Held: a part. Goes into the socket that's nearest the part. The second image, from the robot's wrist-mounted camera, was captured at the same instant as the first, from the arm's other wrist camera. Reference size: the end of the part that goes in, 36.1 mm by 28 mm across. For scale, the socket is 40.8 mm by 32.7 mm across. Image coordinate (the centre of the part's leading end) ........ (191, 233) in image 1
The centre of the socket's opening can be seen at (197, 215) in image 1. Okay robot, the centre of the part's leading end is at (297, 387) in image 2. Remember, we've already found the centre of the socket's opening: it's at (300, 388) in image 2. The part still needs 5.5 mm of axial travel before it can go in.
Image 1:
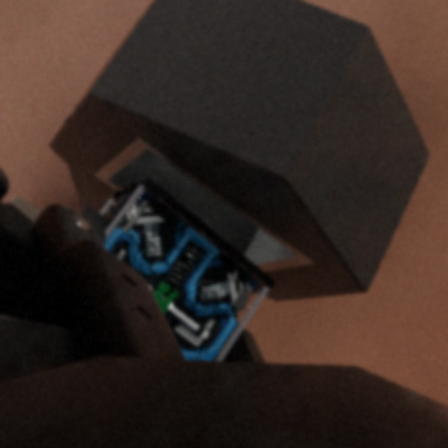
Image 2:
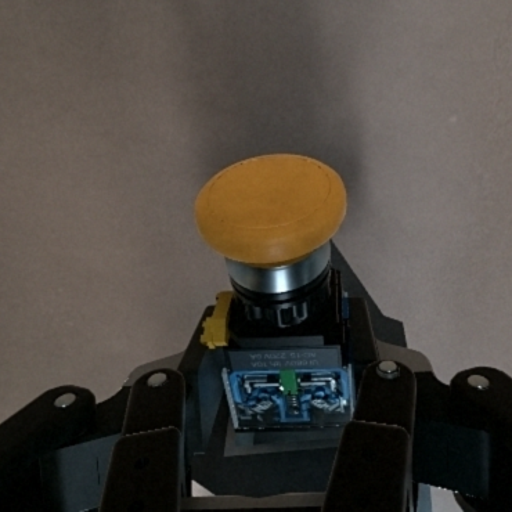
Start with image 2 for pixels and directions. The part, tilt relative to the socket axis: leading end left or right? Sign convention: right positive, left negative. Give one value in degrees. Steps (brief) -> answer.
Leading end at (297, 387)
50 mm back along its center line: (280, 269)
If it were straight, that would be at (265, 280)
The difference has a component of 17.7 px right
At about 3.69 px/mm, that's 17.7 / 3.69 = 4.8 mm
Its rear end leans asin(4.8 / 50) = 6° that way, so its leading end points left
Final answer: -6
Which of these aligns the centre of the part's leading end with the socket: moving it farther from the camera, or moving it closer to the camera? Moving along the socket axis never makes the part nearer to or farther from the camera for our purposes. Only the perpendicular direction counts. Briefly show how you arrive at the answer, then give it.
Image 2: leading end at (297, 387), socket at (300, 388)
Image 1: leading end at (191, 233), socket at (197, 215)
Let g be the gap along the axis, d the offset away from image 2's camera, and s the offset to the right in image 2
s ≈ -1.0 mm
In image 2 it looks 0.5 mm out along the axis: 0.54 g + 0.84 d = 0.5
In image 1 it looks 4.2 mm out along the axis: 0.95 g + 0.32 d + 0.02 s = 4.2
Solving: g = 5.4 mm, d = -2.9 mm
Final answer: Farther
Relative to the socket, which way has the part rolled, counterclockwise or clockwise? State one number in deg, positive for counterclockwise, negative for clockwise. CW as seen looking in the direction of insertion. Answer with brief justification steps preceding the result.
Across its leading end, its midline runs from (242, 389) to (353, 386)
Matched to the socket, that would run from (241, 390) to (353, 385)
So it's rolled about 1° clockwise
Final answer: -1
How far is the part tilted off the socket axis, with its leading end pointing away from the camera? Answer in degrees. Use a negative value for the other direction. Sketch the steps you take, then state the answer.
Leading end at (297, 387)
50 mm back along its center line: (280, 269)
If it were straight, that would be at (265, 280)
The difference has a component of 6.1 px farther from the camera
At about 2.73 px/mm, that's 6.1 / 2.73 = 2.2 mm
Its rear end leans asin(2.2 / 50) = 3° that way, so its leading end points closer to the camera
Final answer: -3
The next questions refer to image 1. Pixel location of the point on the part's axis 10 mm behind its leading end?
(165, 269)
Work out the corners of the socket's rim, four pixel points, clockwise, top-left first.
(107, 180), (147, 149), (298, 256), (236, 268)
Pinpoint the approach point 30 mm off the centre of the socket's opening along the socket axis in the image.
(133, 327)
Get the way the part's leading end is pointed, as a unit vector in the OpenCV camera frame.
[0.54, -0.79, 0.28]
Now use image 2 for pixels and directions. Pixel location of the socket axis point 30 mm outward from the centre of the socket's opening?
(284, 330)
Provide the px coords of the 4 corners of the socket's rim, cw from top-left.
(246, 349), (357, 338), (367, 435), (234, 446)
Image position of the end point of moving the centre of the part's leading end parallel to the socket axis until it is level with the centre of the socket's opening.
(300, 397)
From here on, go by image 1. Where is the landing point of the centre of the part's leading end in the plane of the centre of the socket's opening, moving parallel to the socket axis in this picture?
(202, 214)
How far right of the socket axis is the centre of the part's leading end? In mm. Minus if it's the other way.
0.9
